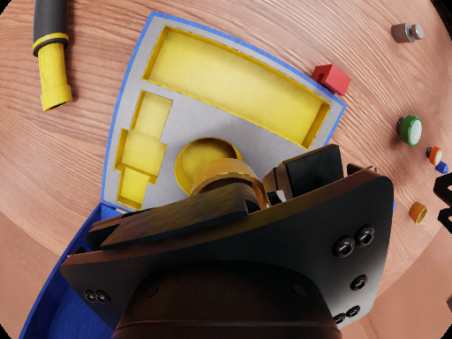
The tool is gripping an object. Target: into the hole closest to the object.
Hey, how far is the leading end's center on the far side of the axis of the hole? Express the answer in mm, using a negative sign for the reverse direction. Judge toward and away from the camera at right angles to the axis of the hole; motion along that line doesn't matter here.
8.9
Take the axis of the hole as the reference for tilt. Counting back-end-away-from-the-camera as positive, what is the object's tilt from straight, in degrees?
9 degrees
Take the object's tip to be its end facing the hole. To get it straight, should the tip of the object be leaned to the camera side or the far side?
Lean it 9° to the far side.
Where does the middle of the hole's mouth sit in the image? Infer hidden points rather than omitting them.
(209, 171)
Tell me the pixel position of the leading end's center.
(224, 184)
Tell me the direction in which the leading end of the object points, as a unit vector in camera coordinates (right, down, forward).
[-0.11, -0.54, 0.83]
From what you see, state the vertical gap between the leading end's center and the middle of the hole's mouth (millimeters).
6.2
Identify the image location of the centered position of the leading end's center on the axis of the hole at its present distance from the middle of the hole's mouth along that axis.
(209, 175)
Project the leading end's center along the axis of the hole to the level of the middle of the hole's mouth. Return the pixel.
(224, 180)
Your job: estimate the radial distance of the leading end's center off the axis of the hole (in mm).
15.0
